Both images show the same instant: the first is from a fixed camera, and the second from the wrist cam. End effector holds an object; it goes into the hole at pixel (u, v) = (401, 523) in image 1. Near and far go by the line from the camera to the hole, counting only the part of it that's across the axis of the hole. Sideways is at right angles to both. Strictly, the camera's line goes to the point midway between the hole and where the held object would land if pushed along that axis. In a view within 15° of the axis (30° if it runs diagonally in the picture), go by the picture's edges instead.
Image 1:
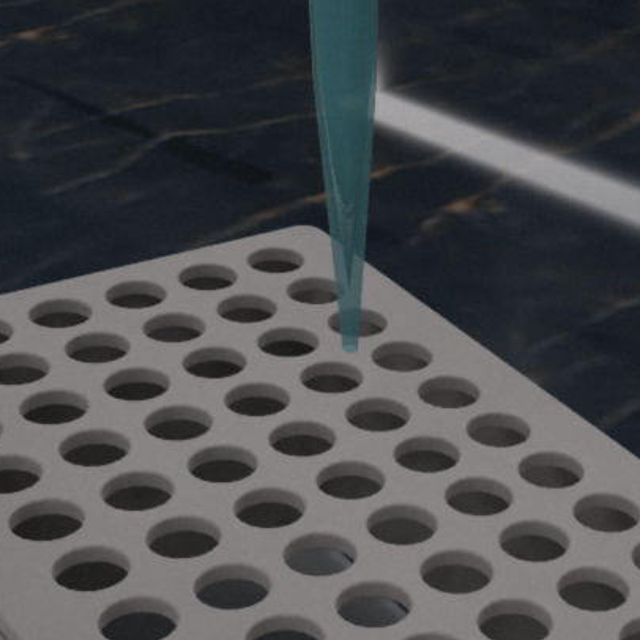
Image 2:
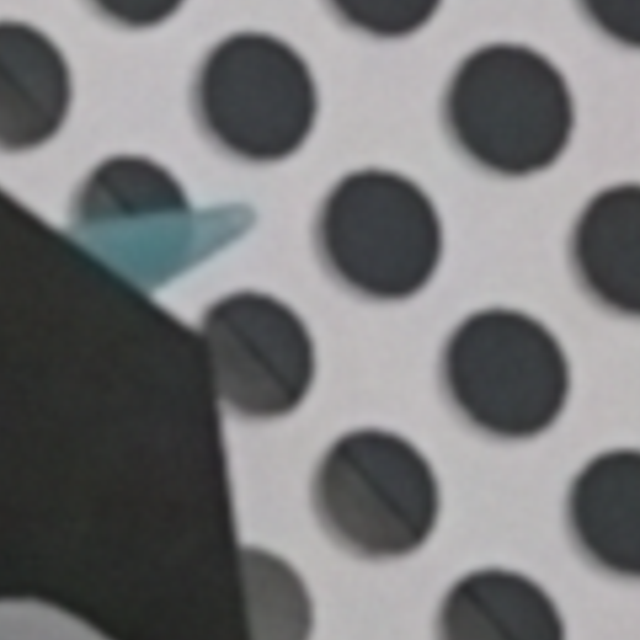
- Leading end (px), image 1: (350, 348)
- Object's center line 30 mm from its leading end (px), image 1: (345, 85)
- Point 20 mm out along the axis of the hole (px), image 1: (406, 368)
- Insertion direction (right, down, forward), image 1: [-0.11, 0.83, 0.54]
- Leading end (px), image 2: (243, 217)
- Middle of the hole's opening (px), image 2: (251, 99)
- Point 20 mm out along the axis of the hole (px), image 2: (122, 150)
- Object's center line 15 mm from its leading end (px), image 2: (143, 253)
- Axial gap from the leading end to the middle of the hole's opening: 19.7 mm
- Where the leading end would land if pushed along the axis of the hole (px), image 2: (364, 161)
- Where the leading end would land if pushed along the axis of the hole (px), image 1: (348, 500)
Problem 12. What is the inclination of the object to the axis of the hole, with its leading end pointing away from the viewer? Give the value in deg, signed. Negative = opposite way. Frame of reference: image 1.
2
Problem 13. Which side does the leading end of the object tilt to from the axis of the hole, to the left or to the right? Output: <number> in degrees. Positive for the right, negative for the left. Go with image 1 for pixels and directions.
1
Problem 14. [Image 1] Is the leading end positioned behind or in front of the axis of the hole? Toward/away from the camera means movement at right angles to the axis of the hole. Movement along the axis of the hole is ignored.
Behind
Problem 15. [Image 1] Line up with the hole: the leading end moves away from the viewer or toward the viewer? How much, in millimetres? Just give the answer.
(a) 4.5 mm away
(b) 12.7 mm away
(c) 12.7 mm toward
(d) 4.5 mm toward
d
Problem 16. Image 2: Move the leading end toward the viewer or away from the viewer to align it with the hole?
Away
